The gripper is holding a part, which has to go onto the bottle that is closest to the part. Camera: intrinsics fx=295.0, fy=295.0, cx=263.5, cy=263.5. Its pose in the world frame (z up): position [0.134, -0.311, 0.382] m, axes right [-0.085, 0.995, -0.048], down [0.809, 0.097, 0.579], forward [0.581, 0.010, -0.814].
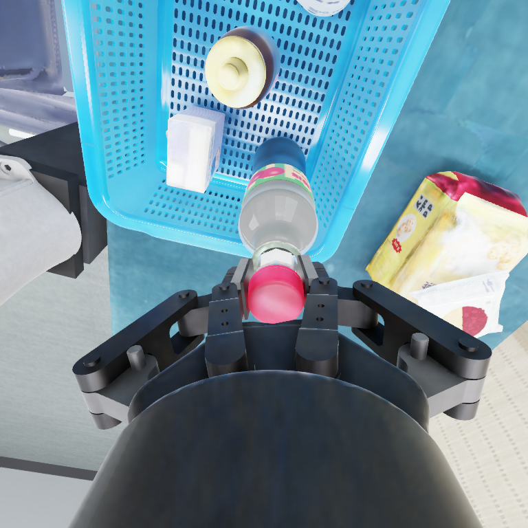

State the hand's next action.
Swing the part's rear end 8° away from the camera, pivoting on its leading end. Then guide it straight on.
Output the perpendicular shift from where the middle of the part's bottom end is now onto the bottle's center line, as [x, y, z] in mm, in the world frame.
[0.2, 0.5, 0.0]
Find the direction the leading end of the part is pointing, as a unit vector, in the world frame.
[0.15, 0.00, -0.99]
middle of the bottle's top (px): [276, 277]
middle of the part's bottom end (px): [275, 288]
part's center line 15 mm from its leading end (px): [275, 303]
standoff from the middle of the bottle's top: 10 mm
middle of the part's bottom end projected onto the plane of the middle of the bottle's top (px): [276, 277]
